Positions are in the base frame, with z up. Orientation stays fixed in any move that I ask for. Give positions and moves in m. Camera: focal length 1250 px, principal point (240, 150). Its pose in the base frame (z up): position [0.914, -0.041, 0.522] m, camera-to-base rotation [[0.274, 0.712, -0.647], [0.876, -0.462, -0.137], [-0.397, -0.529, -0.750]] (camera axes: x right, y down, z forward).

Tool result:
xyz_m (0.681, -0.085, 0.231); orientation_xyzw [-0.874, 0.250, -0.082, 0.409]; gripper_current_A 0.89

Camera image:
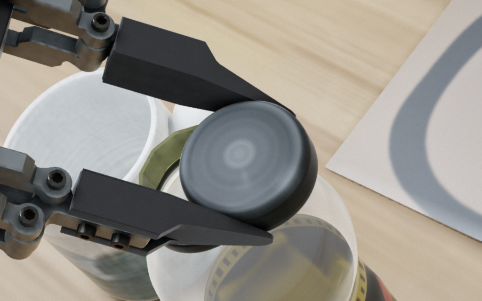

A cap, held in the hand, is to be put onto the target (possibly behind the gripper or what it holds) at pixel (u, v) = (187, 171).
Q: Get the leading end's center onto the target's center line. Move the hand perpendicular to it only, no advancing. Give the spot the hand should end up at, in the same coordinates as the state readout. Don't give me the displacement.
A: (0.665, -0.105, 0.231)
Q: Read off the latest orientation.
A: [-0.874, 0.250, -0.082, 0.409]
